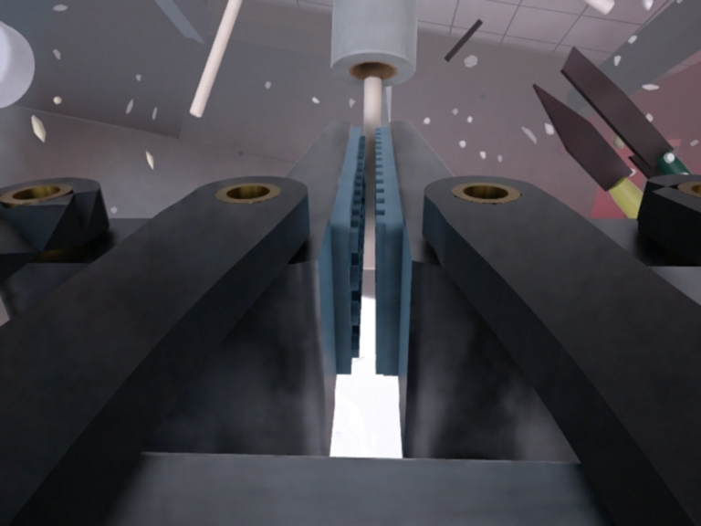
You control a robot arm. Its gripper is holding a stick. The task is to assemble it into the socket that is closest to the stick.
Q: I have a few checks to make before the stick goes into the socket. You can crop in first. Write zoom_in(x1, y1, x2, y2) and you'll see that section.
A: zoom_in(250, 30, 450, 230)
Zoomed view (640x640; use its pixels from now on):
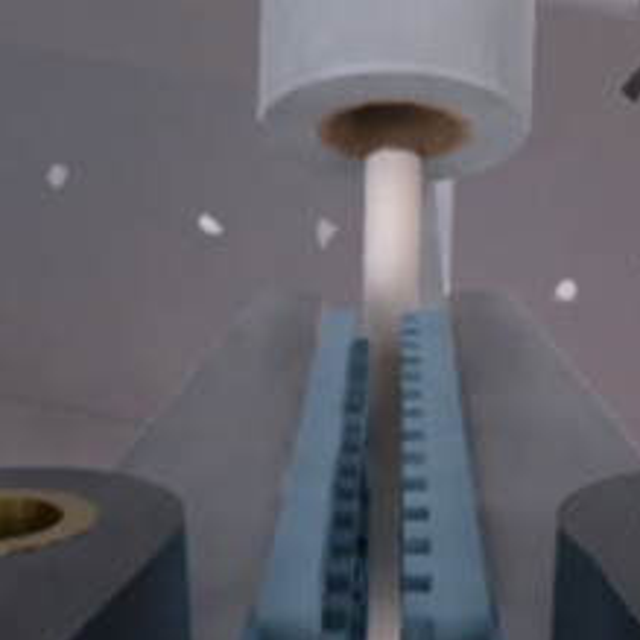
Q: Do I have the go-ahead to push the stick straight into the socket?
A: No. Shift the stick 3.5 mm closer to the camera. Then push it straight in.
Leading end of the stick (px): x=393, y=154
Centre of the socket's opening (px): x=393, y=132
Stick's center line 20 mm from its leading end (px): x=388, y=420
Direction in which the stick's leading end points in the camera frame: [0.02, -1.00, -0.01]
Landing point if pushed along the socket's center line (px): x=393, y=152
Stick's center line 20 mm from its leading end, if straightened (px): x=384, y=419
